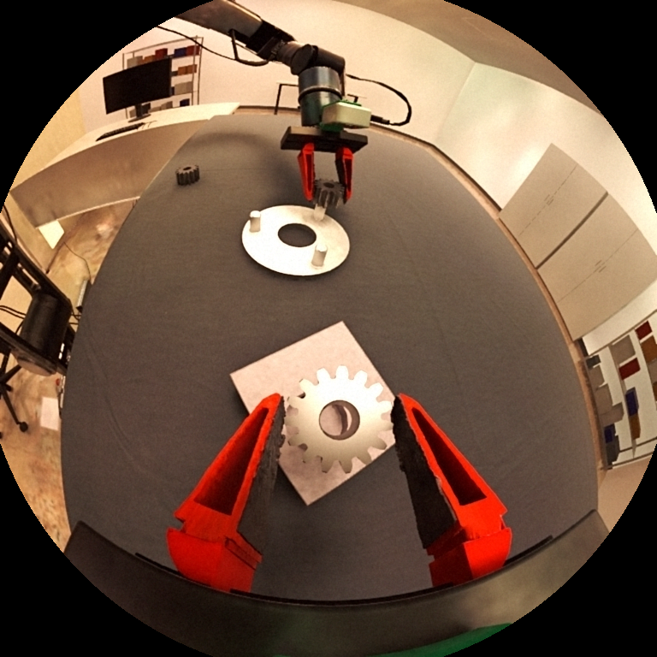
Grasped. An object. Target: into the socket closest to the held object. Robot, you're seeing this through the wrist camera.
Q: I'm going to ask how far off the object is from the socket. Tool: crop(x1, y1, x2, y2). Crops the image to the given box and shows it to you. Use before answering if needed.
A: crop(270, 330, 430, 490)
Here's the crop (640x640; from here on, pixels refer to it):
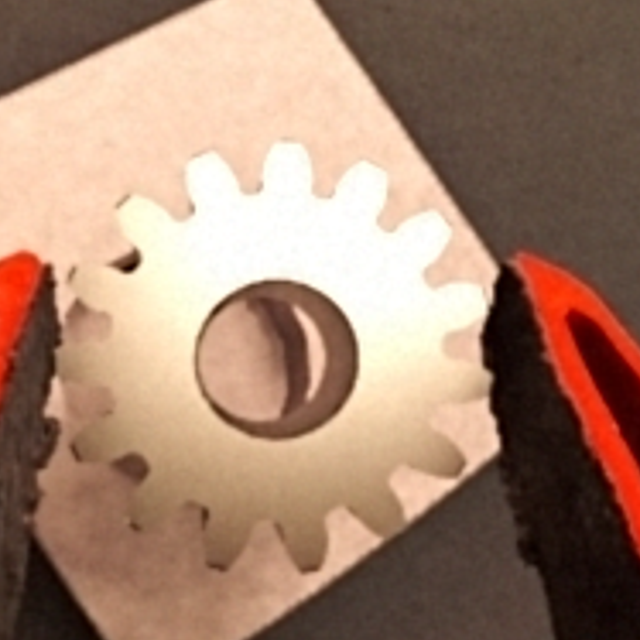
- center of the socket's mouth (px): [187, 364]
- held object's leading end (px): [261, 358]
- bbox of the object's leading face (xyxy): [85, 188, 434, 529]
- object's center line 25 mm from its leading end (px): [277, 358]
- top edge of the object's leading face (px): [260, 186]
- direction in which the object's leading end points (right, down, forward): [-0.03, 0.37, 0.93]
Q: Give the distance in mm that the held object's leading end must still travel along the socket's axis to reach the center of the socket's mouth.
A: Hard to tell from nearly end-on: probably 50 to 68 mm. A side view would help.
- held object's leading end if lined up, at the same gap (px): [271, 312]
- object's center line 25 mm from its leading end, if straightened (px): [328, 326]
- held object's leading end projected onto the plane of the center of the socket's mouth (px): [179, 396]
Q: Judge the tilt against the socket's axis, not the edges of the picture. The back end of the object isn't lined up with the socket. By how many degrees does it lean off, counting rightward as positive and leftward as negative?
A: -11°
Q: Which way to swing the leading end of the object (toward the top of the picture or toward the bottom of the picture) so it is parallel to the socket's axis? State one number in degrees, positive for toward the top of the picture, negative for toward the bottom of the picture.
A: -7
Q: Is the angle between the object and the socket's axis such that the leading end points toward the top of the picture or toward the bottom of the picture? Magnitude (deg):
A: up, 7 deg
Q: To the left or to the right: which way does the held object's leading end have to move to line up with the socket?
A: right
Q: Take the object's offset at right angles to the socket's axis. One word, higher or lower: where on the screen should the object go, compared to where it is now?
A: higher
